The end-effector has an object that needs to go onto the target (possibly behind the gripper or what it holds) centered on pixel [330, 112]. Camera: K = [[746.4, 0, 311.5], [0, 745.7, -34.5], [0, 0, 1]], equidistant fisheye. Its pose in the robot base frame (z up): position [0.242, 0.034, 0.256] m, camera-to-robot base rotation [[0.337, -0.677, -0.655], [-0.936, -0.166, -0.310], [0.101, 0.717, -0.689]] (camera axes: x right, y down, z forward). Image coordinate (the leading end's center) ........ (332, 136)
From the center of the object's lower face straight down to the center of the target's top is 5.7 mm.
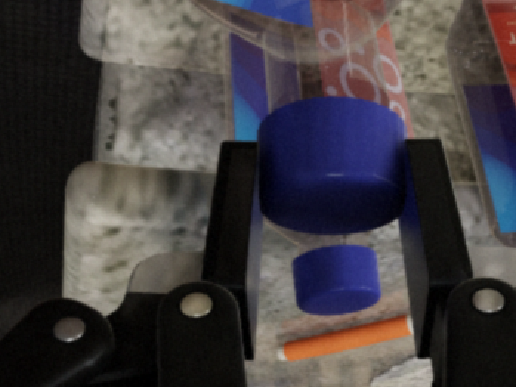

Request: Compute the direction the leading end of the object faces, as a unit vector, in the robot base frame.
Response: [0.06, -0.09, -0.99]

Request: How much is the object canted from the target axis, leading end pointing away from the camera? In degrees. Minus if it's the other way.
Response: -0.9

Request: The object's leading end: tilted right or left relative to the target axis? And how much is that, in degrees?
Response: Right, 6.1°

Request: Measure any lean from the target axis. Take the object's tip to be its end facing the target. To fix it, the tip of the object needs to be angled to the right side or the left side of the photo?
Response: It needs to be angled to the left side.

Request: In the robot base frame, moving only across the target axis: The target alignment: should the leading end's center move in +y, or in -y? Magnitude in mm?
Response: -y, 0.2 mm

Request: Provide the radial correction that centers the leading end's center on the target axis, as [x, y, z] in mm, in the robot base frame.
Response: [0.2, -0.2, 0.0]

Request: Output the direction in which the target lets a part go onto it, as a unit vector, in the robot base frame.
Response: [0.00, 0.00, -1.00]

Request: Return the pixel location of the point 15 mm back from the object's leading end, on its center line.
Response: (333, 202)

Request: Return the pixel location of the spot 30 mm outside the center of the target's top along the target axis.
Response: (348, 243)

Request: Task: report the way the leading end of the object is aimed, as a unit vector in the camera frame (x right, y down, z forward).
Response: [0.00, -0.74, 0.67]

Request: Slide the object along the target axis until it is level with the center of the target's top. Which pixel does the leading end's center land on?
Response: (329, 113)

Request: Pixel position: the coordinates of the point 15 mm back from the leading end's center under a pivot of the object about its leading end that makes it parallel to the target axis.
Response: (341, 200)

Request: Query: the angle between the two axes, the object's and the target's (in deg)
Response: 6.1°

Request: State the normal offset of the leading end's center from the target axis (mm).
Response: 0.3 mm
